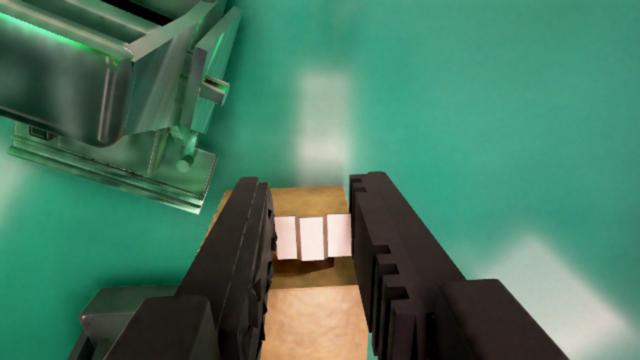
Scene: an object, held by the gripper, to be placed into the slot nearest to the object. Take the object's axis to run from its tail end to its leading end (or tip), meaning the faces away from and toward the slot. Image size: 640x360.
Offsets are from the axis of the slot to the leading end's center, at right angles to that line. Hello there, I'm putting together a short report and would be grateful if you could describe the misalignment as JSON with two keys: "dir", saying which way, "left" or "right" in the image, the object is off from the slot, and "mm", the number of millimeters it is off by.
{"dir": "right", "mm": 6.7}
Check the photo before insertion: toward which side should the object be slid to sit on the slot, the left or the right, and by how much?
The left, 6.7 mm
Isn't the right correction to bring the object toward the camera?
No
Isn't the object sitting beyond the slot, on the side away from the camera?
No
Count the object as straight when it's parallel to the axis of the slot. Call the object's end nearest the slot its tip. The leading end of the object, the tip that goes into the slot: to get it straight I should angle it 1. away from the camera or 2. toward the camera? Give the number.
1
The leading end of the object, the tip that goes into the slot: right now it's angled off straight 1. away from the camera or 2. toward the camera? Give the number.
2
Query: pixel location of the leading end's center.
(316, 256)
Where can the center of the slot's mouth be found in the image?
(286, 263)
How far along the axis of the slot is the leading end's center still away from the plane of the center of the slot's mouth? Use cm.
0.43 cm
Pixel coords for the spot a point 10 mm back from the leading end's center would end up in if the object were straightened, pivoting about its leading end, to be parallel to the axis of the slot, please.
(314, 215)
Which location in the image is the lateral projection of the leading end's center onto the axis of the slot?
(284, 248)
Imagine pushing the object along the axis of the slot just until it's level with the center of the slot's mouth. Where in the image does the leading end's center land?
(316, 272)
